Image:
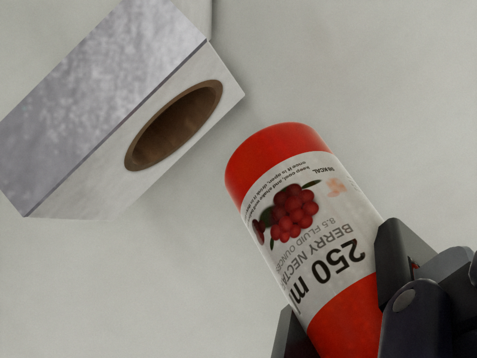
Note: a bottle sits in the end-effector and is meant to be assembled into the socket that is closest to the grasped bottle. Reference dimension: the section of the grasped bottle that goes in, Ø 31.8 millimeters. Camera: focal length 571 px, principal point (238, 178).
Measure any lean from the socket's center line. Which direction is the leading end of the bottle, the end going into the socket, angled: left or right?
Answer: right

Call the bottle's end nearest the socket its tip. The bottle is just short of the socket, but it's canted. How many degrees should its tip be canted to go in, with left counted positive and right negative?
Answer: +9°

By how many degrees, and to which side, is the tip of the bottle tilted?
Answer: 9° to the right

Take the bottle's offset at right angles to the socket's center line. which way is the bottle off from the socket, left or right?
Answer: right

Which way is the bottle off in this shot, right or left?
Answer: It's off to the right.

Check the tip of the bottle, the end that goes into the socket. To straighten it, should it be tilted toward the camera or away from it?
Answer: Toward the camera

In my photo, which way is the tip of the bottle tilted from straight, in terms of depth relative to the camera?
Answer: Away from the camera

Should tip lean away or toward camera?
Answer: toward
